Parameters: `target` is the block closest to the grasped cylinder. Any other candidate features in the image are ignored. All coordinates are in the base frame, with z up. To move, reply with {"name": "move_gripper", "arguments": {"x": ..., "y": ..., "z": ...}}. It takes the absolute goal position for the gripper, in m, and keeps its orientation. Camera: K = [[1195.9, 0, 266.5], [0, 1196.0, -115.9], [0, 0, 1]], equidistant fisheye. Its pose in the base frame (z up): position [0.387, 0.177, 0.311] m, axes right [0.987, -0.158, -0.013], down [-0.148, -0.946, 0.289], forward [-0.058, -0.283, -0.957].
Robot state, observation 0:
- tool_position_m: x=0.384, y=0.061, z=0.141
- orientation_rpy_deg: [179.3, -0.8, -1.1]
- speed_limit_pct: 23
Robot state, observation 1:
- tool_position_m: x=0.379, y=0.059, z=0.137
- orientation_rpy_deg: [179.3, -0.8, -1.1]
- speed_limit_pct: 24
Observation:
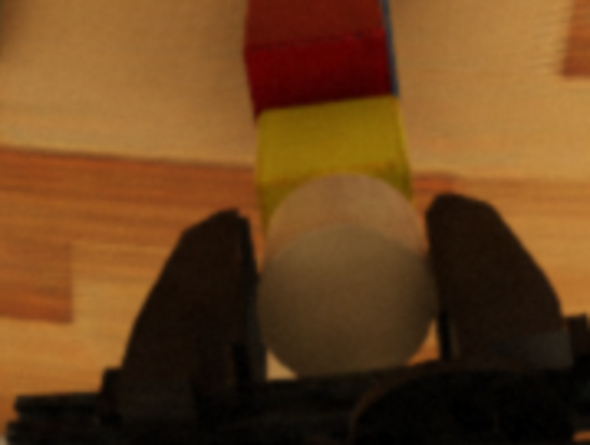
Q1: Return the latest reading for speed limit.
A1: 24%
